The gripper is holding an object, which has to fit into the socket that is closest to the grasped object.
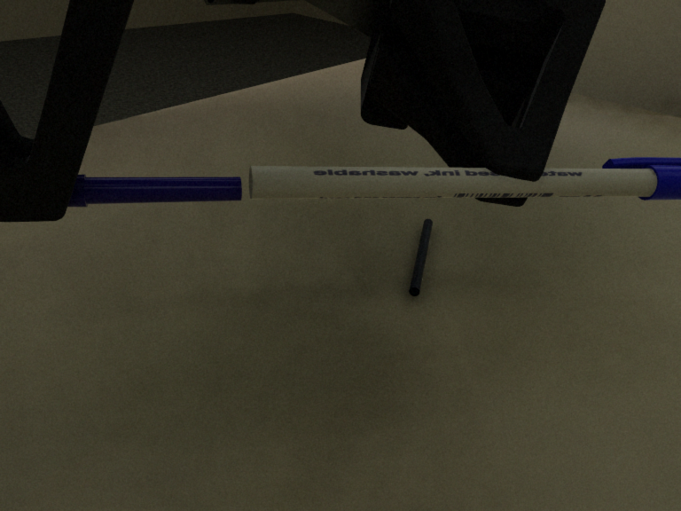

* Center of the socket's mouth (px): (250, 182)
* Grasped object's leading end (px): (240, 188)
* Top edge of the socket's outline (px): (250, 168)
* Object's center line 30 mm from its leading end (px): (115, 190)
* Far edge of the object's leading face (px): (239, 188)
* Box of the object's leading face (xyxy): [239, 176, 241, 200]
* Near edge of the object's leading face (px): (241, 188)
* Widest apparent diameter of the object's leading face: 24 px
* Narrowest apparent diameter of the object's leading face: 2 px
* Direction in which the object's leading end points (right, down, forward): [0.97, -0.04, 0.26]
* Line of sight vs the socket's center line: 83°
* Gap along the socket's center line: 2.2 mm
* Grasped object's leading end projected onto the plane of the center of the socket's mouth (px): (249, 188)
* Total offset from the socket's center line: 3.5 mm
